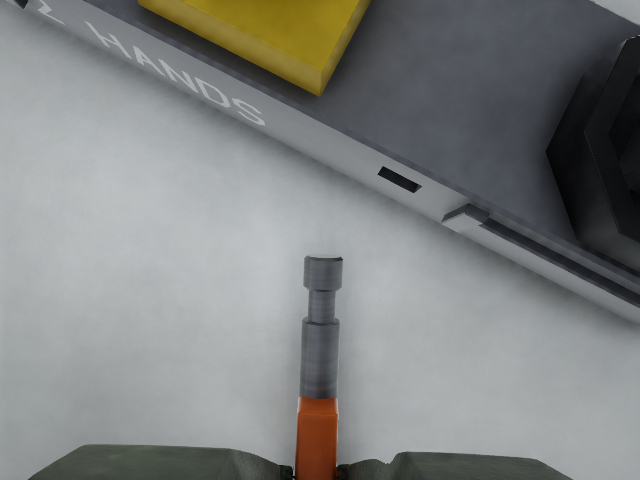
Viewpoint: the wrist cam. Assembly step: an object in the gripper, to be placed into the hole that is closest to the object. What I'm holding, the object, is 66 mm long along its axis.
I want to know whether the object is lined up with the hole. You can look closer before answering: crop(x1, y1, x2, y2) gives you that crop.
crop(130, 90, 490, 450)
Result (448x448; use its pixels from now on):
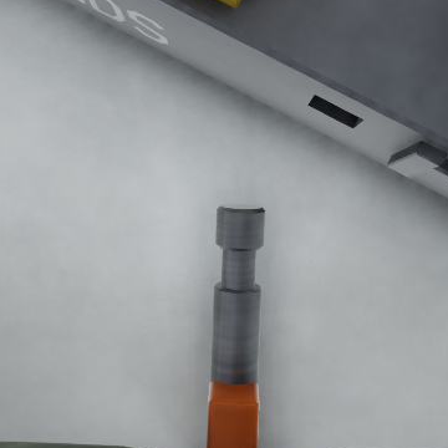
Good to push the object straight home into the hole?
No. Tilt the object's tail end 24° to the left and 11° nearer to the camera, pivoting on its leading end. Shift the object 6.8 mm to the right and 8.1 mm further from the camera. Then guide it straight in.
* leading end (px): (241, 206)
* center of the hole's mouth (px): (334, 112)
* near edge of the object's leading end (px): (240, 209)
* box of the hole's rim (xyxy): [307, 94, 364, 128]
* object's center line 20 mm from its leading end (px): (236, 325)
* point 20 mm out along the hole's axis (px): (283, 212)
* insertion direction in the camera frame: [0.46, -0.89, 0.07]
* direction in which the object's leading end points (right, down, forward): [0.04, -0.99, -0.09]
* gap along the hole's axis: 22.8 mm
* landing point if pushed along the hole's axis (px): (304, 84)
